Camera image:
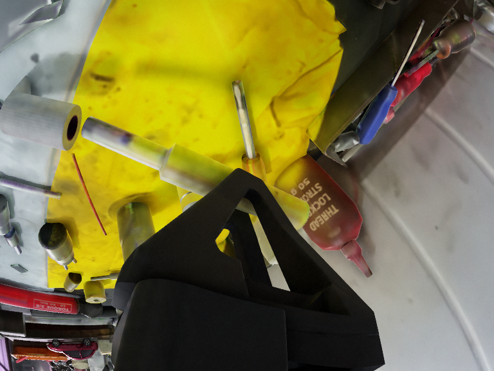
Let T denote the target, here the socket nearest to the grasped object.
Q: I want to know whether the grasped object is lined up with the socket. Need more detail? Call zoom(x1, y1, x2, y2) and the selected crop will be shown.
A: zoom(60, 70, 180, 190)
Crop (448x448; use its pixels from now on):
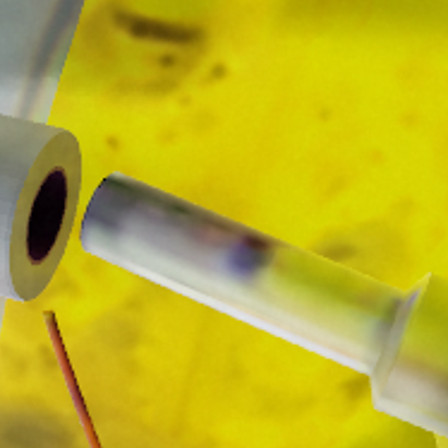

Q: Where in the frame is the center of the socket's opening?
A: (47, 216)

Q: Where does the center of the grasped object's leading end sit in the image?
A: (97, 209)

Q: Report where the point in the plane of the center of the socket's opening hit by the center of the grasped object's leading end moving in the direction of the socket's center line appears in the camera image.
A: (46, 196)

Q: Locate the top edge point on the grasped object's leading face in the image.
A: (114, 169)

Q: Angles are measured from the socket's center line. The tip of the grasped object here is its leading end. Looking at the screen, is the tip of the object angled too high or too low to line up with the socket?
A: Too high

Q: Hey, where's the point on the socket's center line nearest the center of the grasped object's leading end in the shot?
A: (98, 228)

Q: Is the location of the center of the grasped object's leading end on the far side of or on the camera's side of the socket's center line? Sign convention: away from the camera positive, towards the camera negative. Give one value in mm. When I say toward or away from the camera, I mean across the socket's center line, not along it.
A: -2

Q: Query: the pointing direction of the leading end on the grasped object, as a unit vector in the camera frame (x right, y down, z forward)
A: [-0.84, -0.36, -0.40]

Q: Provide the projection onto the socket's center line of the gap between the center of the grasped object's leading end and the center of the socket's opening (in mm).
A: 7 mm
